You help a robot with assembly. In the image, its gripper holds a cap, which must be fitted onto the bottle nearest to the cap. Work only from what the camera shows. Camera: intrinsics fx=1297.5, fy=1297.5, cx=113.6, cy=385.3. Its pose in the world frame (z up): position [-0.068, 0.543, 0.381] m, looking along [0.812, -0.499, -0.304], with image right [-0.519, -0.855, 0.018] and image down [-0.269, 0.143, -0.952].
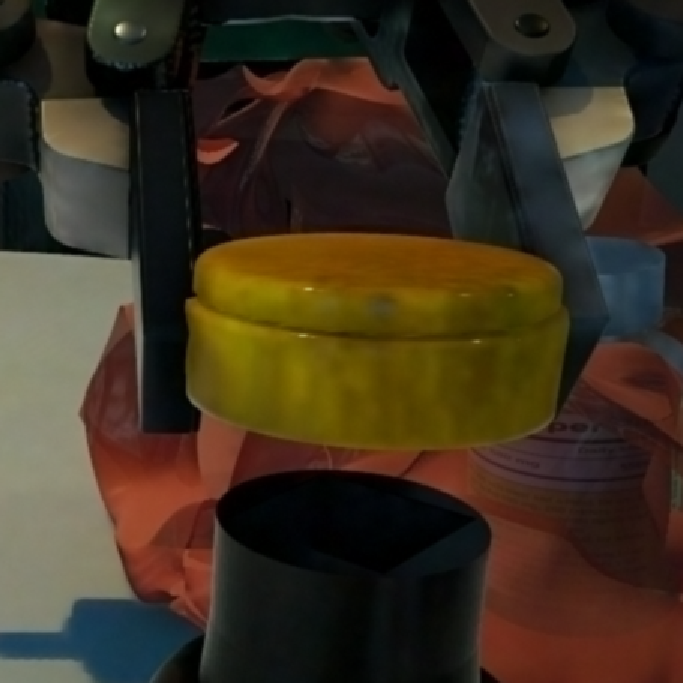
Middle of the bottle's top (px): [351, 517]
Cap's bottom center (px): [366, 394]
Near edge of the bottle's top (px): [346, 576]
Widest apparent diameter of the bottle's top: 278 px
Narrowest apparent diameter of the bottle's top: 107 px
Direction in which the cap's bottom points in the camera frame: [-0.01, 0.96, 0.26]
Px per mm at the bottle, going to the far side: 3.4
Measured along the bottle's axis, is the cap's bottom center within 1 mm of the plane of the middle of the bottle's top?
No
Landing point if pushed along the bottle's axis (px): [355, 525]
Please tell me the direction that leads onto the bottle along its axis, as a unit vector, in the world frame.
[0.00, 0.00, -1.00]
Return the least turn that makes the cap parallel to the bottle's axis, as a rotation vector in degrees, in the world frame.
[-1, -2, 0]
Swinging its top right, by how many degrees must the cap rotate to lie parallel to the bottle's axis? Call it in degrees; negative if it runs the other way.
1
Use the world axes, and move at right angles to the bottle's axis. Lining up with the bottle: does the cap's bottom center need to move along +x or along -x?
+x
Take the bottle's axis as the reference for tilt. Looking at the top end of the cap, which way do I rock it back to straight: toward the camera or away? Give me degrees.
Toward the camera, 2°
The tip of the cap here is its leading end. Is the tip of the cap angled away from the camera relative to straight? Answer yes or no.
no
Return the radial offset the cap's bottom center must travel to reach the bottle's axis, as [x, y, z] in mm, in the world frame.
[1.9, -1.1, 0.0]
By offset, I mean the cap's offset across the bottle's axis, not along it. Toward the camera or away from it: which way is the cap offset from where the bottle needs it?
Toward
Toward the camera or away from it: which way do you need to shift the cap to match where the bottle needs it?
Away
